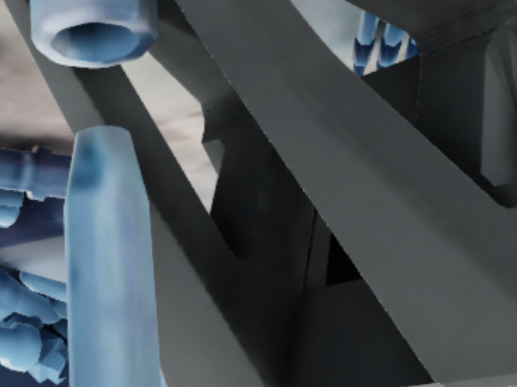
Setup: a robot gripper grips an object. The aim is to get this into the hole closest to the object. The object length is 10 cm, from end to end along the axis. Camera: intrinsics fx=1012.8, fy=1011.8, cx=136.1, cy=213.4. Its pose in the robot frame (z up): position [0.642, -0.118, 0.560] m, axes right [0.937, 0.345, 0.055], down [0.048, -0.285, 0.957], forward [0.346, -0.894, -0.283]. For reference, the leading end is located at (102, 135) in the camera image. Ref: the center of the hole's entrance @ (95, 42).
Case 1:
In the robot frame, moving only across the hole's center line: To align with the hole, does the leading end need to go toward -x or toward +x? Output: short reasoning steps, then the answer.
Move to the right ≈ -0.3 mm, along [0.94, 0.33, 0.00]
Move away from the viewer ≈ -7.0 mm, along [0.33, -0.94, 0.00]
x: -0.3 × 0.94 + -7.0 × 0.33 = -2.6 mm
So: -x
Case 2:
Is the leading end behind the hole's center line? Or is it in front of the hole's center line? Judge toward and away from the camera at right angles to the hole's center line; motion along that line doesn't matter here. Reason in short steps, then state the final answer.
Leading end at (102, 135), hole at (95, 42)
Gap along the axis ≈ 9.3 mm
Pushed straight in, it lands at (99, 67)
Its miss has a component of 24.8 px away from the viewer
Scale that way ≈ 3.53 px/mm
Offset = 24.8 / 3.53 = 7.0 mm
So: behind
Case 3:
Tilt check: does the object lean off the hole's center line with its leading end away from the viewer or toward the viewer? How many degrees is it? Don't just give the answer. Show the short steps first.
If it were straight, the object would be seen about 69° from end-on
It's seen about 69° from end-on
Its back end leans 69 - 69 = 0°
So: 0°
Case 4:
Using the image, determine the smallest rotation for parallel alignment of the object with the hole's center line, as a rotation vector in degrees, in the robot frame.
[0, 0, 0]
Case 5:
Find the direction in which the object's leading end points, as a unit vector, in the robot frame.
[0.00, 0.00, -1.00]
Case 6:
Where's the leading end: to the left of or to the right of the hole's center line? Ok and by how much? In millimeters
right, 0.3 mm
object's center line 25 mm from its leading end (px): (113, 335)
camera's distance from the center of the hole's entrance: 12.3 cm
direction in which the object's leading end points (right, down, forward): [-0.06, -0.96, 0.28]
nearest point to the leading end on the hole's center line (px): (98, 114)
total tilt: 0°
